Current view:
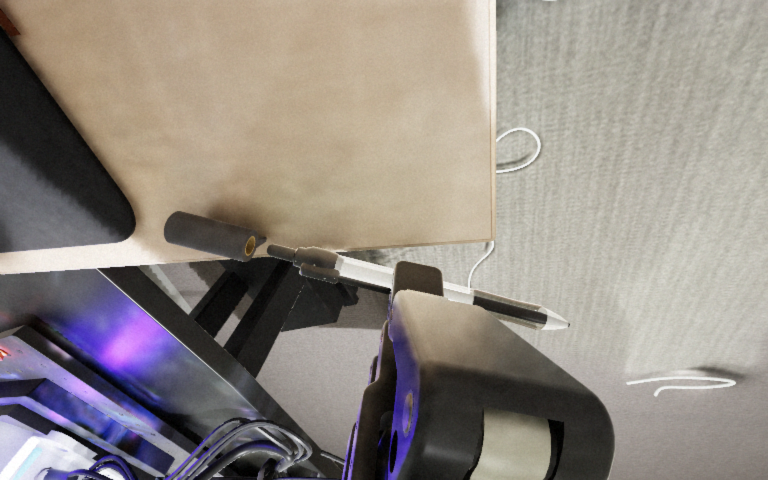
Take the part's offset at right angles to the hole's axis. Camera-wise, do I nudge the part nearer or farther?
nearer

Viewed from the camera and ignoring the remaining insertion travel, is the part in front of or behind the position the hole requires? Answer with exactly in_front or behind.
behind

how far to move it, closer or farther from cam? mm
closer, 3 mm
